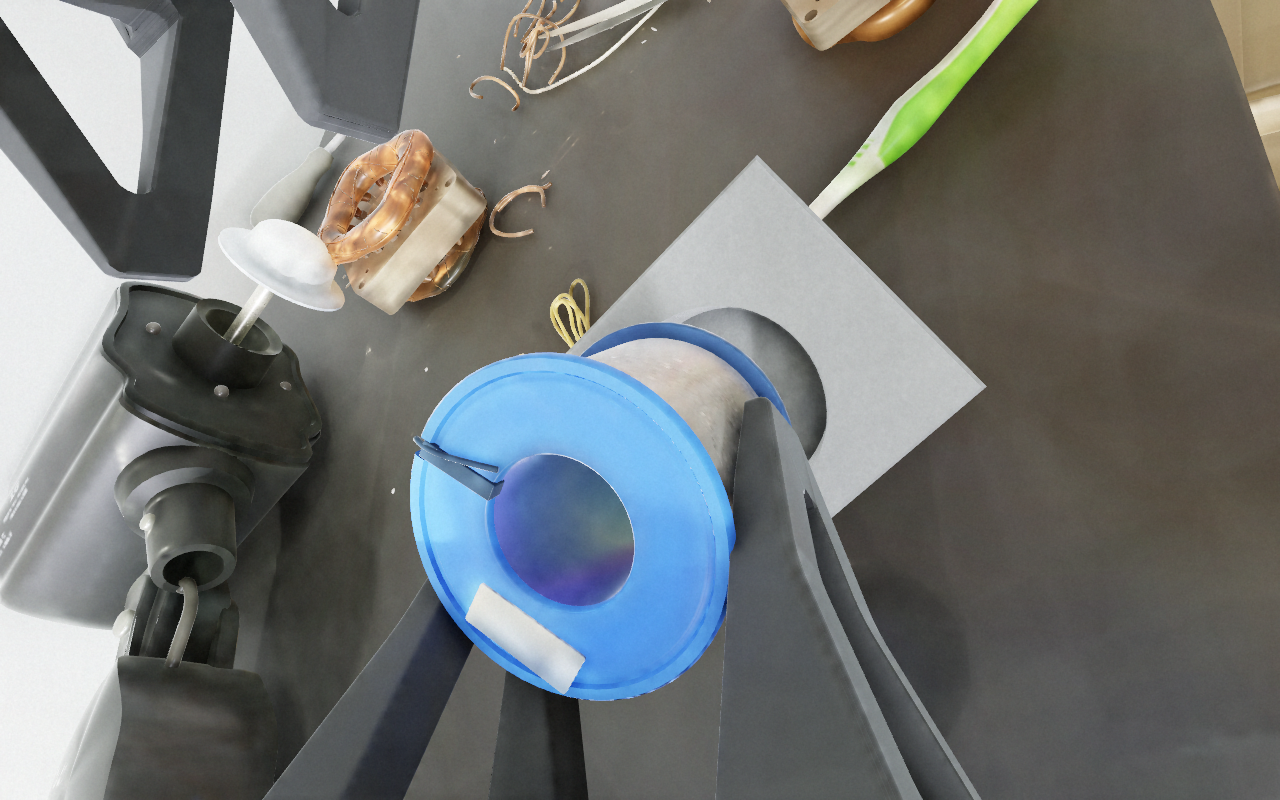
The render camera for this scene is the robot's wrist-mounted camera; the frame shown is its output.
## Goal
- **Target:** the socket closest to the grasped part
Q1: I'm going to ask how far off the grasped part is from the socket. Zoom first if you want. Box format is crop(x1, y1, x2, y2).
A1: crop(340, 130, 860, 650)
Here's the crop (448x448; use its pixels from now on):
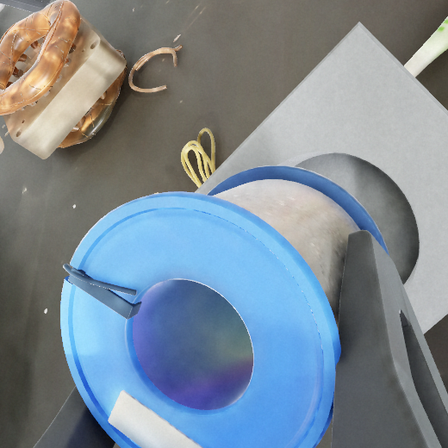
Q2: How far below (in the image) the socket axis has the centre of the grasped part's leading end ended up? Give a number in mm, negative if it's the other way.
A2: +2
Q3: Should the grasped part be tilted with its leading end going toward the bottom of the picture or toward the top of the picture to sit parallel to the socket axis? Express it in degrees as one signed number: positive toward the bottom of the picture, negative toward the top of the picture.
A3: +7
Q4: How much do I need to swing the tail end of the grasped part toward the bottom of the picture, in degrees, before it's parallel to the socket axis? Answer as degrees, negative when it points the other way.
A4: -7
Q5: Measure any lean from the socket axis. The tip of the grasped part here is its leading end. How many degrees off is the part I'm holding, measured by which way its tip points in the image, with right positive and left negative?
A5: 9°
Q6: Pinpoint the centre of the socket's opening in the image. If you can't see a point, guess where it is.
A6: (324, 244)
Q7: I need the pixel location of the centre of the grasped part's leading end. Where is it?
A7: (282, 275)
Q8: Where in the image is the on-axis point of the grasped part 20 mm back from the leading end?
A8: (243, 305)
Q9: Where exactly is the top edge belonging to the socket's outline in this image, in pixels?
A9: (325, 151)
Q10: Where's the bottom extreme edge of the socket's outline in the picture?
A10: (323, 335)
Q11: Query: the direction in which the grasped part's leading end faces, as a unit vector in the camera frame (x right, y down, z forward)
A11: [0.39, -0.22, 0.89]
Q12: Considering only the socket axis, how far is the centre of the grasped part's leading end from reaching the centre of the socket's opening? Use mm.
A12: Unclear from nearly end-on: probably 27 to 46 mm. A look from the side would help.
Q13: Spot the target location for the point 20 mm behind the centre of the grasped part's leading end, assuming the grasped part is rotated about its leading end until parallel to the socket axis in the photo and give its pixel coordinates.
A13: (258, 293)
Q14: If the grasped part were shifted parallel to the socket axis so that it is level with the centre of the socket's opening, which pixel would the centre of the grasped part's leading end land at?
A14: (313, 252)
